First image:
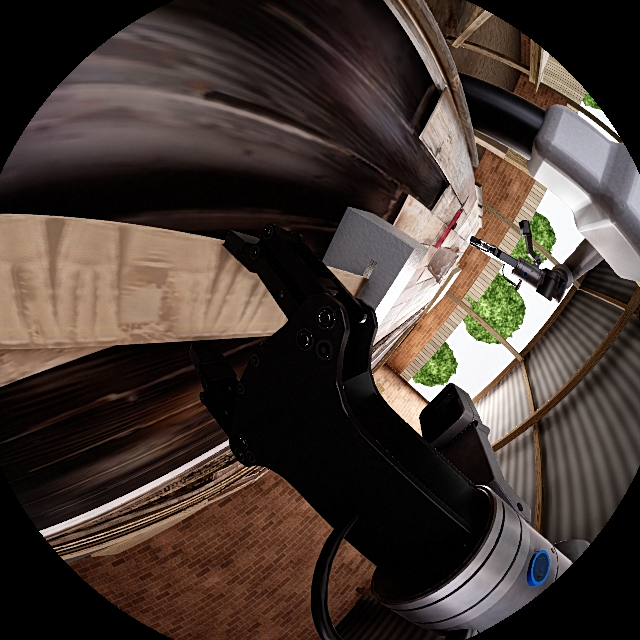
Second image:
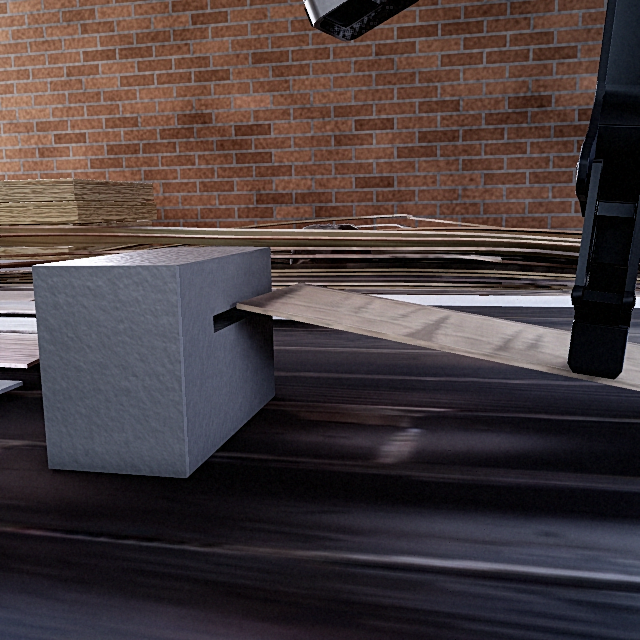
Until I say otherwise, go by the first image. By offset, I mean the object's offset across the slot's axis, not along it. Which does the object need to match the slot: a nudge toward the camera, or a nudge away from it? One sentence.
It needs a nudge toward the camera.
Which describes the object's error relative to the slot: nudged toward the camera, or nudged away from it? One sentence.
It's nudged away from the camera.
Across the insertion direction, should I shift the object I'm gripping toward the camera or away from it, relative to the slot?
I should shift it toward the camera.
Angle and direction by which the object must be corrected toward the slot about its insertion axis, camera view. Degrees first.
3° clockwise
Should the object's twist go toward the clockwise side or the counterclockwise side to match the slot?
clockwise
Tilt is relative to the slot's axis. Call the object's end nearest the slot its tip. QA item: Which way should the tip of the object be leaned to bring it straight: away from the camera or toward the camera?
The tip should be leaned 4° toward the camera.
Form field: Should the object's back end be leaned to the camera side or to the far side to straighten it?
The back end should be leaned 4° to the far side.
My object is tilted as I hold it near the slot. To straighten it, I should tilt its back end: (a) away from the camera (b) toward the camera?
a
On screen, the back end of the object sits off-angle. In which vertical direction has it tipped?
Up
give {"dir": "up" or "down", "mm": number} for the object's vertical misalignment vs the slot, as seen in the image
{"dir": "down", "mm": 14}
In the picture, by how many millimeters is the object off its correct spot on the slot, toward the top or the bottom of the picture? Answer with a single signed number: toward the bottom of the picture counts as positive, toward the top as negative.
+14 mm
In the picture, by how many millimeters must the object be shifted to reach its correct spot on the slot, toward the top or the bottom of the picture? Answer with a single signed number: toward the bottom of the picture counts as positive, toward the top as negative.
-14 mm
